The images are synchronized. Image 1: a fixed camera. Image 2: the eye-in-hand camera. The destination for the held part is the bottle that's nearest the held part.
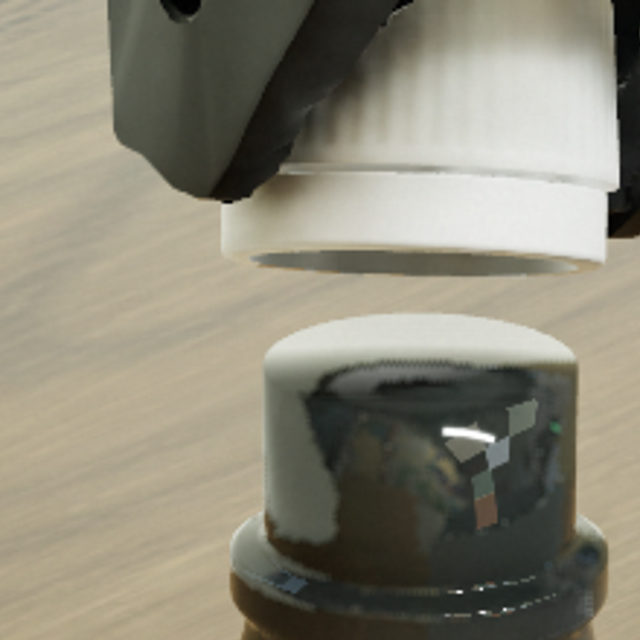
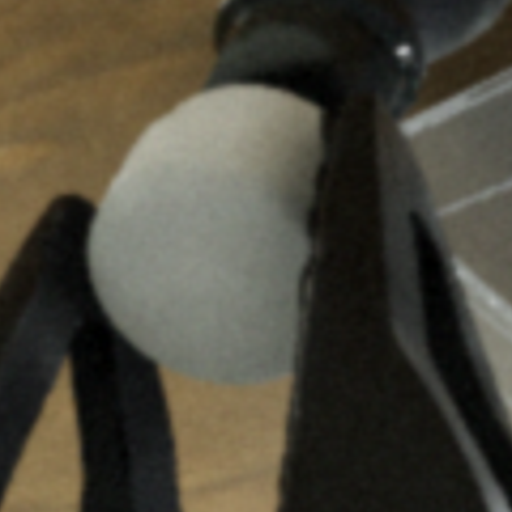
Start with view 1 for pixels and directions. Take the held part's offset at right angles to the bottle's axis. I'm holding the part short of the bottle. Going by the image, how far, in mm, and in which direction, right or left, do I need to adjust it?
0.6 mm, right
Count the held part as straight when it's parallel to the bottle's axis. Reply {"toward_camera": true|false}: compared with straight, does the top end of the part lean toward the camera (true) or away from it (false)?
{"toward_camera": false}
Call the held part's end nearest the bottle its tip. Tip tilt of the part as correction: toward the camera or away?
As correction, the tip should be tilted 23° away from the camera.
